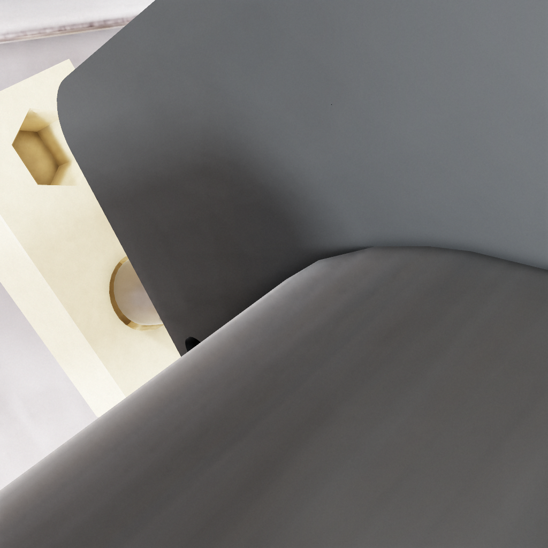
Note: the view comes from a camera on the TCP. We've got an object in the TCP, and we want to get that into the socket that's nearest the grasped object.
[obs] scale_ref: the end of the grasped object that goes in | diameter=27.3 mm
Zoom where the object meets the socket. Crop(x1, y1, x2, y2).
crop(50, 210, 220, 380)
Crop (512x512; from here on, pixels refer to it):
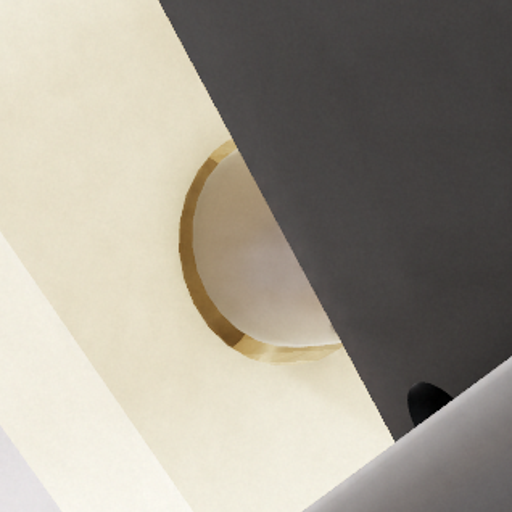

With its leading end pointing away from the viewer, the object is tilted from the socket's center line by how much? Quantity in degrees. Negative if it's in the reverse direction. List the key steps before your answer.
Leading end at (281, 242)
10 mm back along its center line: (324, 232)
If it were straight, that would be at (326, 237)
The difference has a component of 1.4 px toward the viewer
At about 6.92 px/mm, that's 1.4 / 6.92 = 0.2 mm
Its tail end leans asin(0.2 / 10) = 1° that way, so its leading end points away from the viewer
=> 1

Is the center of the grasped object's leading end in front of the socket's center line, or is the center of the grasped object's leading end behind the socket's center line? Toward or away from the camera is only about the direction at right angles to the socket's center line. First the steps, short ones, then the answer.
Leading end at (281, 242), socket at (286, 244)
Gap along the axis ≈ 1.5 mm
Pushed straight in, it lands at (274, 243)
Its miss has a component of 12.1 px toward the viewer
Scale that way ≈ 6.8 px/mm
Offset = 12.1 / 6.8 = 1.8 mm
=> In front

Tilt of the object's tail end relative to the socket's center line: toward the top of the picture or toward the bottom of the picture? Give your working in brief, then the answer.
Leading end at (281, 242)
10 mm back along its center line: (324, 232)
If it were straight, that would be at (326, 237)
The difference has a component of 4.4 px toward the top of the picture
At about 8.24 px/mm, that's 4.4 / 8.24 = 0.5 mm
Its tail end leans asin(0.5 / 10) = 3° that way, so its leading end points toward the bottom of the picture
=> Up

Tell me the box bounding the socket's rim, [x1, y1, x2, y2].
[179, 125, 386, 365]

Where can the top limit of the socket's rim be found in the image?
(271, 123)

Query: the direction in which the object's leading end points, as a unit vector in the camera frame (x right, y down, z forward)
[-0.67, 0.14, 0.73]

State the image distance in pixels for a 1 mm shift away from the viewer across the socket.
6.8
